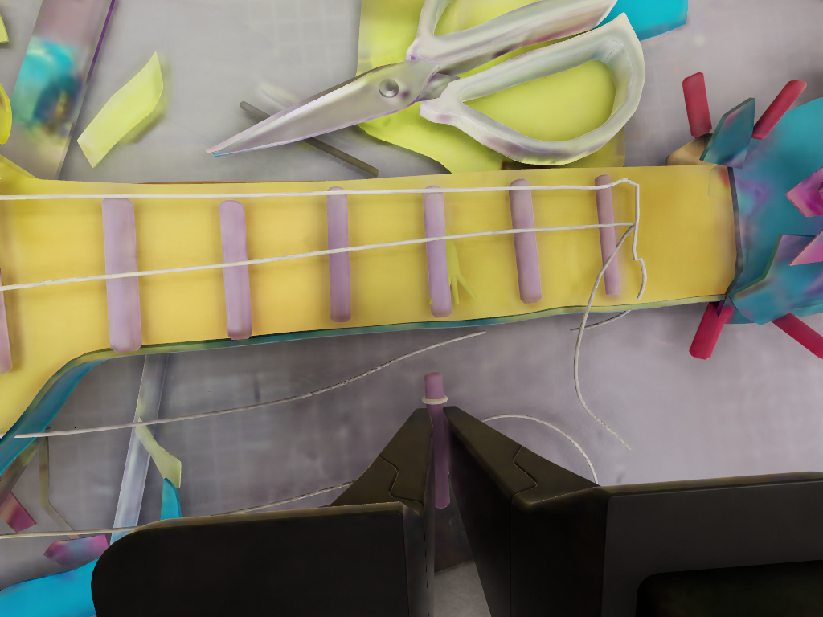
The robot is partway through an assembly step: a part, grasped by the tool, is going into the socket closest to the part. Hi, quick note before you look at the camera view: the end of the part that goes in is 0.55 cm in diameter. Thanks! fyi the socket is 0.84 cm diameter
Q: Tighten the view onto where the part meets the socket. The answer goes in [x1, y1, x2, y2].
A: [360, 370, 540, 550]
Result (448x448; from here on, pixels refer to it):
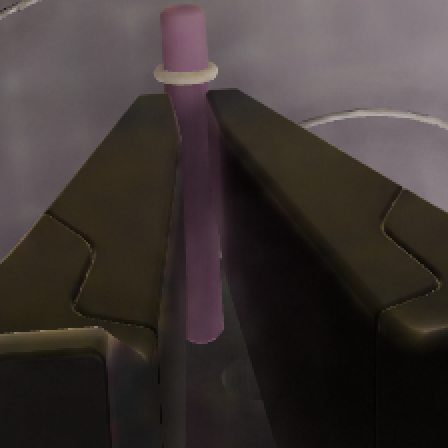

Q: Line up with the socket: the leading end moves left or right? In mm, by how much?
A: 6.4 mm right

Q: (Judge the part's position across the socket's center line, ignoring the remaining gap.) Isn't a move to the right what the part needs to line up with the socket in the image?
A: Yes

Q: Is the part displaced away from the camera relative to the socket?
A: Yes

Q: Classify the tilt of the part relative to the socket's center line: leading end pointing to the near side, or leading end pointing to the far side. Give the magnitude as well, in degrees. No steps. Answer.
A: 1° to the far side

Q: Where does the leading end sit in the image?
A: (201, 334)

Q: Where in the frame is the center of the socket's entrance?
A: (256, 378)

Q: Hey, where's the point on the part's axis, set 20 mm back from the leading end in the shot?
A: (191, 169)

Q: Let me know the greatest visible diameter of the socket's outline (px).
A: 73

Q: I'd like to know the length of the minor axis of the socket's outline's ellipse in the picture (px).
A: 43

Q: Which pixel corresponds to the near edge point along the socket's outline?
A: (259, 400)

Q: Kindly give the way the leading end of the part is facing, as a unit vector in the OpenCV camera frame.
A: [0.06, 1.00, -0.02]

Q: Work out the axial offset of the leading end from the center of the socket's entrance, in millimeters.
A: 4.1

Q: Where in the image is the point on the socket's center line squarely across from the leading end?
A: (254, 342)

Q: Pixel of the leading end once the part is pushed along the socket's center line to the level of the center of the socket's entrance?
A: (203, 368)
